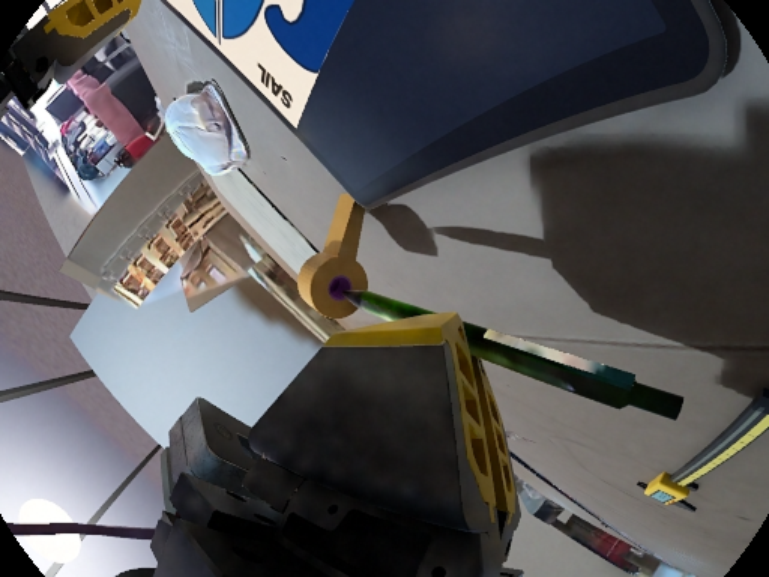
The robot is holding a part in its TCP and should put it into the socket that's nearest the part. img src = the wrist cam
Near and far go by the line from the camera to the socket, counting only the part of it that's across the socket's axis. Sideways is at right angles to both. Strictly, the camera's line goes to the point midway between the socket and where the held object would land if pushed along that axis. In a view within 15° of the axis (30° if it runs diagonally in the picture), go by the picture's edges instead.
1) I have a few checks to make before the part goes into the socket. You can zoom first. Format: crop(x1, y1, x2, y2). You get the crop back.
crop(260, 220, 420, 380)
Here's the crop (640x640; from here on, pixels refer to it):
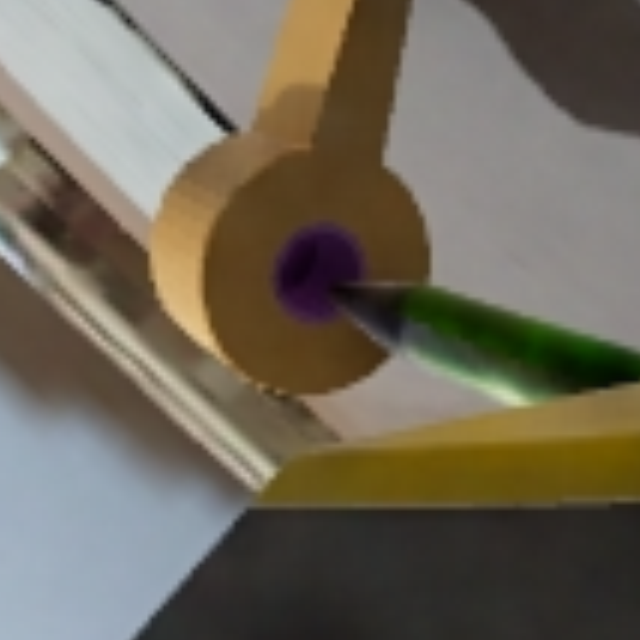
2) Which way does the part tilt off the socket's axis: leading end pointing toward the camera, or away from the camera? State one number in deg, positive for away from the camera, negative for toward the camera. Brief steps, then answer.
If it were straight, the part would be seen about 28° from end-on
It's seen about 32° from end-on
Its tail end leans 32 - 28 = 4° away from the camera, so its leading end points toward the camera
=> -4
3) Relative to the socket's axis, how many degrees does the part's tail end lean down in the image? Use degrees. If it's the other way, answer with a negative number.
-4
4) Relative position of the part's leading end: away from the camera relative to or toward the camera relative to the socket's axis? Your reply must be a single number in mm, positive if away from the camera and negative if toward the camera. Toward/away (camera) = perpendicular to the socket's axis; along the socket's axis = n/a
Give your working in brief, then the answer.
Leading end at (333, 291), socket at (320, 274)
Gap along the axis ≈ 9.9 mm
Pushed straight in, it lands at (303, 276)
Its miss has a component of 14.6 px toward the camera
Scale that way ≈ 6.5 px/mm
Offset = 14.6 / 6.5 = 2.2 mm
=> -2.2
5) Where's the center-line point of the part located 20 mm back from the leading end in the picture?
(419, 323)
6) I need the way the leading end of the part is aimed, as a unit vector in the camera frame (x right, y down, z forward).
[-0.61, -0.17, 0.77]
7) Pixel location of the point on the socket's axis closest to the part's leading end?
(351, 289)
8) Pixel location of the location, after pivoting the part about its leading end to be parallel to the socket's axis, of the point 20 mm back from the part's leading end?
(405, 328)
